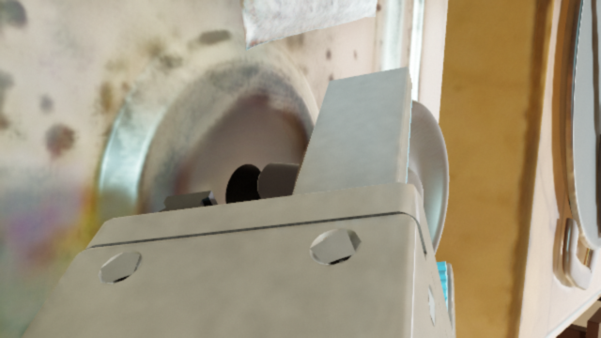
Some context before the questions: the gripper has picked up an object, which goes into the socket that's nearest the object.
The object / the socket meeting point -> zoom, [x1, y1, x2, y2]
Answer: [170, 80, 310, 220]
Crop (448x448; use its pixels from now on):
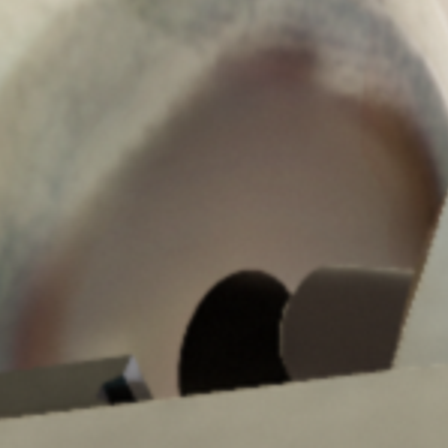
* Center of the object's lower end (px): (320, 330)
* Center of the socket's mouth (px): (243, 362)
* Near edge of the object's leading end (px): (276, 322)
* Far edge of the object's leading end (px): (362, 337)
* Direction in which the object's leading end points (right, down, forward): [-0.79, -0.12, 0.60]
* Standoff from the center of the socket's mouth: 12.0 mm
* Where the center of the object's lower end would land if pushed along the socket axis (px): (238, 317)
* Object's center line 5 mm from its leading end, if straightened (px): (355, 335)
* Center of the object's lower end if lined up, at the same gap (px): (324, 376)
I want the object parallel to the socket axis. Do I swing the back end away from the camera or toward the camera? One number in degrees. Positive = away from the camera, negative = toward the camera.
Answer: 0
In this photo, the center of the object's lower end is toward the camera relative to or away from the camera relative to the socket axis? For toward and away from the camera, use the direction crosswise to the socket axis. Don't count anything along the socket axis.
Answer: Toward
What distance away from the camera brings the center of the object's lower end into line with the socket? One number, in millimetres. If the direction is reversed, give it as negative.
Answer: +2.1
